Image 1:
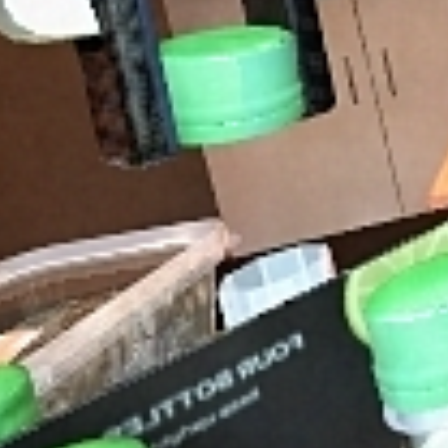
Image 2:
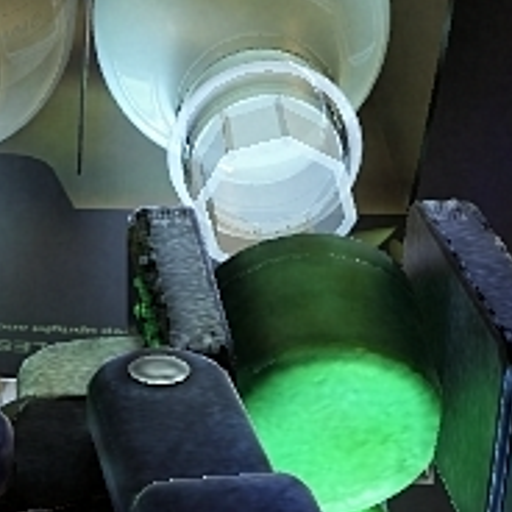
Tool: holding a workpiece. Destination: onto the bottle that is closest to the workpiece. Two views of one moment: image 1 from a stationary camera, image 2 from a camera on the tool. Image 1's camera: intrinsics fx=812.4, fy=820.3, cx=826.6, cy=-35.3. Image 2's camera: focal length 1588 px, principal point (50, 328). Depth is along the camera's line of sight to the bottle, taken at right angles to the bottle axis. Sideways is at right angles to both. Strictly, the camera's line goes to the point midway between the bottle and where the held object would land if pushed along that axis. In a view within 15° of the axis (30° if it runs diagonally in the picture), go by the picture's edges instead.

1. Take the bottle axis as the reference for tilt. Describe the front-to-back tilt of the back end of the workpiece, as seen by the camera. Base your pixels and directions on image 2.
Leaning away from the camera
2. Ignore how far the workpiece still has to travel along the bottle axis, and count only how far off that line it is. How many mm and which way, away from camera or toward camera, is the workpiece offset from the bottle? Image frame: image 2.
2.1 mm toward the camera.
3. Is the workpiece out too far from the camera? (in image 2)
No
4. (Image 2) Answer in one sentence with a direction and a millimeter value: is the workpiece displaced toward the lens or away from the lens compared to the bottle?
It is displaced 2.1 mm toward the lens.
